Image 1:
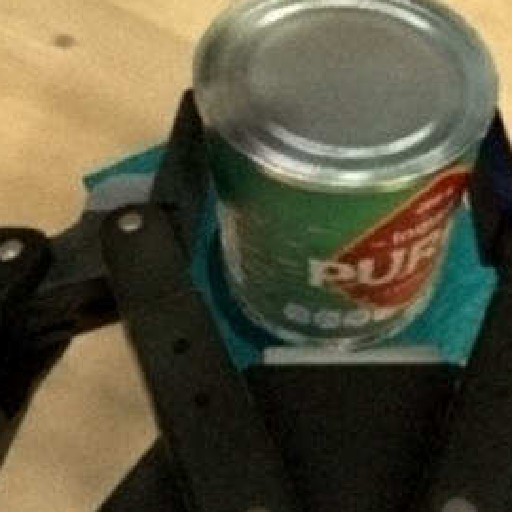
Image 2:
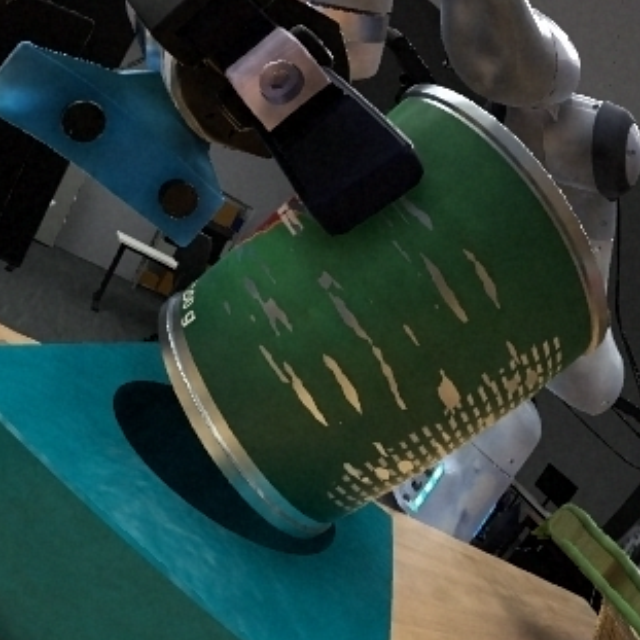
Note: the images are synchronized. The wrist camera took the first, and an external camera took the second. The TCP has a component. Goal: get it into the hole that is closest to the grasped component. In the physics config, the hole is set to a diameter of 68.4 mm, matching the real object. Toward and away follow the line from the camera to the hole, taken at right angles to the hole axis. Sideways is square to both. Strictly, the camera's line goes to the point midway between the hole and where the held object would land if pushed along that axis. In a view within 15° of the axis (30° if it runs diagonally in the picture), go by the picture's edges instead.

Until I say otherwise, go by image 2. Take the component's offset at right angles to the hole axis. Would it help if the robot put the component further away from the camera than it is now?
Yes

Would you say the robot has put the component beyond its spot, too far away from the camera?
No

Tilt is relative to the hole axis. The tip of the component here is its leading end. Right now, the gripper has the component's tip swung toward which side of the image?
Left

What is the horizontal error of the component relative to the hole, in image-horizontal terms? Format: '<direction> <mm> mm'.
left 2 mm

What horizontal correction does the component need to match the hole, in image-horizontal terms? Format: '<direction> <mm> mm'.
right 2 mm

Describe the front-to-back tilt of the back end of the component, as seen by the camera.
Leaning toward the camera

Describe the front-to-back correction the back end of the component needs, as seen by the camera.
Leaning away from the camera

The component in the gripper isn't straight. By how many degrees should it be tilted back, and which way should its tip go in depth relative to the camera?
6°, tip toward the camera
